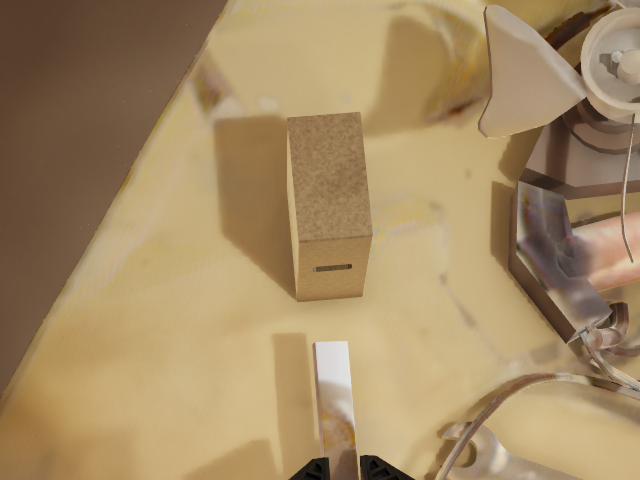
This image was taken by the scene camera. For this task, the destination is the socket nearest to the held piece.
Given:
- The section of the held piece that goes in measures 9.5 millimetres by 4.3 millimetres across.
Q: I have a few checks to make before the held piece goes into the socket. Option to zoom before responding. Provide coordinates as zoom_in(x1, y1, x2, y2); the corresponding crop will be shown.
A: zoom_in(190, 190, 480, 480)
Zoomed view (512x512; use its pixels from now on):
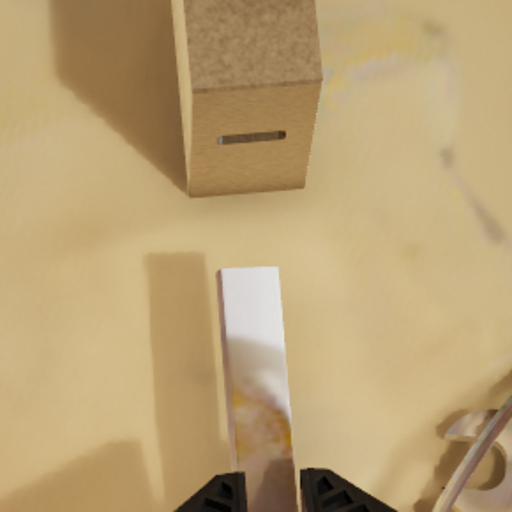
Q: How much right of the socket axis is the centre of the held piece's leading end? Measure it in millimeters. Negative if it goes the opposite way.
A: -2.6
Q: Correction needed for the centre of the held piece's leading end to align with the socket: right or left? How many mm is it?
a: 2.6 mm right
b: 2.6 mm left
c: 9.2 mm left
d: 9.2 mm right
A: a
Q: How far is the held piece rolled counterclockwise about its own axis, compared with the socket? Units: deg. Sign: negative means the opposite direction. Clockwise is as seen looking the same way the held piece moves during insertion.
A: -11
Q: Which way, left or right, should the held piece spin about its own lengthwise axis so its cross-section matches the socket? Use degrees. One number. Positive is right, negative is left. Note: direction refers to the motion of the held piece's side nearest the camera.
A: -11
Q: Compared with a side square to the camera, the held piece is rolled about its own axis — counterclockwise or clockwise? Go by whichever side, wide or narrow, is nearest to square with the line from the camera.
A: clockwise
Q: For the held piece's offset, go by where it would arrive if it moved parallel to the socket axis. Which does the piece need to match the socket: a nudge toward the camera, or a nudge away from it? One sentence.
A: It needs a nudge toward the camera.
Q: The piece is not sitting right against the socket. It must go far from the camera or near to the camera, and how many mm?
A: Near to the camera, by 2.8 mm.
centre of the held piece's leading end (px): (246, 270)
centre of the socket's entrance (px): (251, 137)
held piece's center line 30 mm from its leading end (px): (263, 463)
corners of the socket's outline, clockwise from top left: (217, 136), (286, 130), (285, 139), (216, 145)
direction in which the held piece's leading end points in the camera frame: [-0.08, -0.96, 0.26]
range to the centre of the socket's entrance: 50.4 cm
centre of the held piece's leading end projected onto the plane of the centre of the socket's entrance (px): (234, 143)
